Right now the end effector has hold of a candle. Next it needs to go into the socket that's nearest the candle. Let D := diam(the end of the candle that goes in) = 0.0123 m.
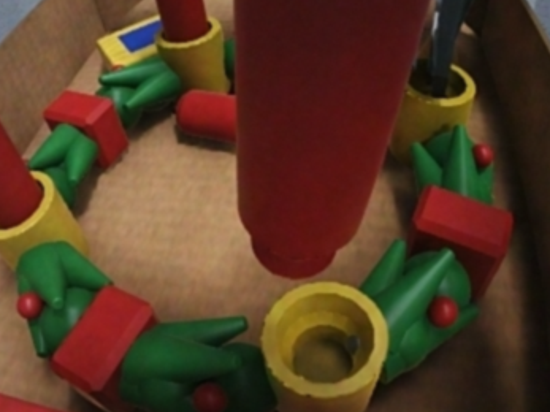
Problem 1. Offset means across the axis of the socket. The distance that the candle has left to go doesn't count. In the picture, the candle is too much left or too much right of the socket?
Too much left
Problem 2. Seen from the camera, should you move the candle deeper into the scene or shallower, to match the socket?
Shallower
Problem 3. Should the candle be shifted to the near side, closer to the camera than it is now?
Yes
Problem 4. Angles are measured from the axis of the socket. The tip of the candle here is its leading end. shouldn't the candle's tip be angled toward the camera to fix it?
yes
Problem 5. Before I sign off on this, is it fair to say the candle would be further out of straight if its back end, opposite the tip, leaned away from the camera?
No
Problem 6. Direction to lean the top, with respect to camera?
Away from the camera.
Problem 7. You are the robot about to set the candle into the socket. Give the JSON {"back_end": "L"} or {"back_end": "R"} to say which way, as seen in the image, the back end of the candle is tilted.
{"back_end": "R"}
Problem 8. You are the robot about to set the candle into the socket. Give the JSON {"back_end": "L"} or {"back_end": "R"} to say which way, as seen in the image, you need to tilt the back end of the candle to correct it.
{"back_end": "L"}
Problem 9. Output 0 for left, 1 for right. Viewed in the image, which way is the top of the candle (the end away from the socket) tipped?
1
